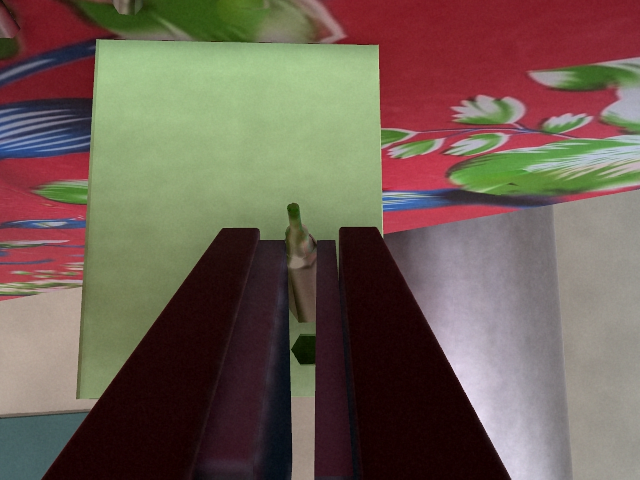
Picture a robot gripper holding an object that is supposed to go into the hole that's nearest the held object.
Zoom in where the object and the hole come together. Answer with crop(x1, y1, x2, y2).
crop(130, 140, 400, 410)
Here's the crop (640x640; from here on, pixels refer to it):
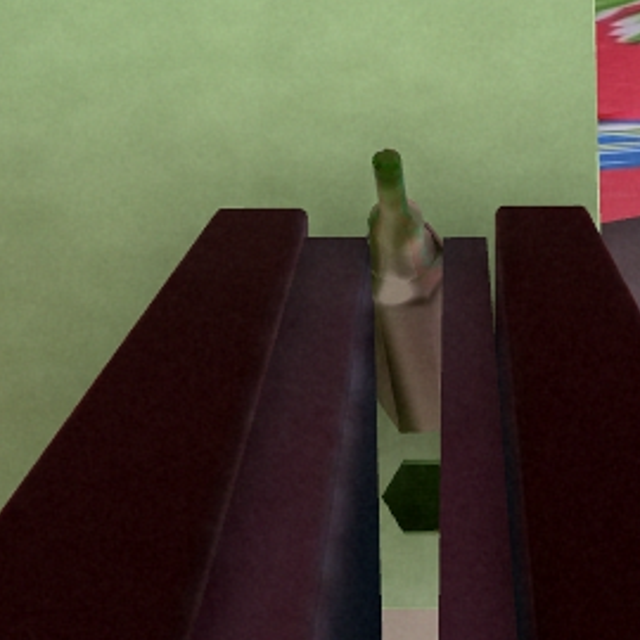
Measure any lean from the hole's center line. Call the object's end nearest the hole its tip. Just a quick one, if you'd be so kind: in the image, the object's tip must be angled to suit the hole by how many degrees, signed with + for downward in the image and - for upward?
-20°
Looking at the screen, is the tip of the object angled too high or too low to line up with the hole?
Too low
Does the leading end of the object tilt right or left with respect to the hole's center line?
Right
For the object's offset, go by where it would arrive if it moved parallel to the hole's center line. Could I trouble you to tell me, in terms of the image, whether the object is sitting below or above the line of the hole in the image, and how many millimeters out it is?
Above, 4.8 mm
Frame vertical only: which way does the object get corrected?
Toward the bottom
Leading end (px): (422, 404)
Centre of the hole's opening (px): (426, 496)
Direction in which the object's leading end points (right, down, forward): [0.04, 0.49, 0.87]
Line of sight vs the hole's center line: 2°
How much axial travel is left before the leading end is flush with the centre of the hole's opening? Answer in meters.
Can't tell exactly from nearly end-on: roughly 0.0250 to 0.0370 m. A look from the side would settle it.
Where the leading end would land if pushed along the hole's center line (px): (407, 428)
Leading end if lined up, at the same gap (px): (448, 493)
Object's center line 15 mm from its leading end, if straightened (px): (436, 382)
